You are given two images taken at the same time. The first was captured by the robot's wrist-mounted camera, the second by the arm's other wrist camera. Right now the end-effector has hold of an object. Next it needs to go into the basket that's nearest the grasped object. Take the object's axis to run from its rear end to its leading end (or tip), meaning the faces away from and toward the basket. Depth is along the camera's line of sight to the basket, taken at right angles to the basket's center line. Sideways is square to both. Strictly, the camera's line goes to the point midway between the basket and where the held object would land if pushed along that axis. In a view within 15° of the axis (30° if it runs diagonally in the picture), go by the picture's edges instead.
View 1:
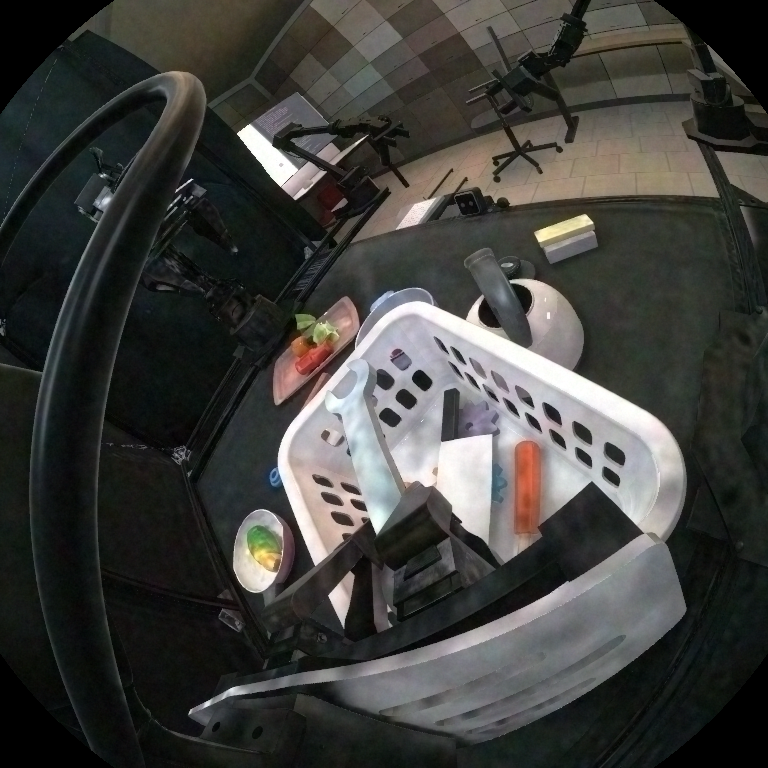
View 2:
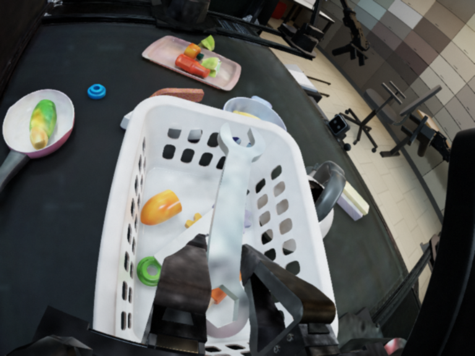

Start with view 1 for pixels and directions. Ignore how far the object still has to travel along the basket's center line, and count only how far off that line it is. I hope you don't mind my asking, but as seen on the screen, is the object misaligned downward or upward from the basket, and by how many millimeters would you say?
Downward, 8.0 mm
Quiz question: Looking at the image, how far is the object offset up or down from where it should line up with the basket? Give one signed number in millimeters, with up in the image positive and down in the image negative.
-8.0 mm
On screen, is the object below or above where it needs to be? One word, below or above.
below
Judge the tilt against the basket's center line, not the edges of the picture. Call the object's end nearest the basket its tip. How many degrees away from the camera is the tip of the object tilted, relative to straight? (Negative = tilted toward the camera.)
-4°
